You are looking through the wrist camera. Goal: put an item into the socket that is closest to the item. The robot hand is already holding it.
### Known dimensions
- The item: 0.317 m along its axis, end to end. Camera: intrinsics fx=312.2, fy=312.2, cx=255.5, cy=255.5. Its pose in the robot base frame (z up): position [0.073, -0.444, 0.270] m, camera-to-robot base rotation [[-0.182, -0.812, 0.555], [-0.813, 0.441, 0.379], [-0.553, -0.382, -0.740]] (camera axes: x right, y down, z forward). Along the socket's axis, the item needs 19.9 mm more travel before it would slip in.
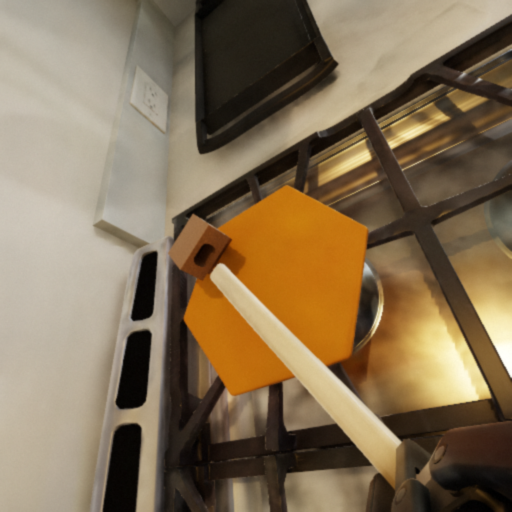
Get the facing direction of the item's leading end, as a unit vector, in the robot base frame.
[0.86, 0.51, -0.03]
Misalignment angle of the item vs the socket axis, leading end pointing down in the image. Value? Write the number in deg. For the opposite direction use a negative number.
-11
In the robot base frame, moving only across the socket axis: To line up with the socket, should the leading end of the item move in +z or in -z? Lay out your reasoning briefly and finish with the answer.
Move right ≈ -2.1 mm, along [0.21, -0.63, -0.75]
Move down in the image ≈ -6.0 mm, along [-0.57, 0.55, -0.62]
z: -2.1 × -0.75 + -6.0 × -0.62 = 5.3 mm
Answer: +z
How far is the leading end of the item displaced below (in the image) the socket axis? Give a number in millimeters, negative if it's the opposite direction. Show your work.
Leading end at (216, 270), socket at (204, 255)
Gap along the axis ≈ 19.9 mm
Pushed straight in, it lands at (207, 261)
Its miss has a component of 6.8 px down in the image
Scale that way ≈ 1.14 px/mm
Offset = 6.8 / 1.14 = 6.0 mm
Answer: 6.0
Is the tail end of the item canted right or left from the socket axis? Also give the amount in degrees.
7 deg right
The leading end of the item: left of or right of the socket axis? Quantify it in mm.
2.1 mm right
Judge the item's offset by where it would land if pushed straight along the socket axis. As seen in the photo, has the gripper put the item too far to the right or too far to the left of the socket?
It has put it too far to the right.
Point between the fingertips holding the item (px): (410, 478)
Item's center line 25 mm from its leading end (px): (232, 287)
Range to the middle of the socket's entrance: 25.8 cm
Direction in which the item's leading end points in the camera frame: [-0.55, -0.46, 0.69]
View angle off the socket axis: 26 deg
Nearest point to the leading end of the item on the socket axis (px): (213, 263)
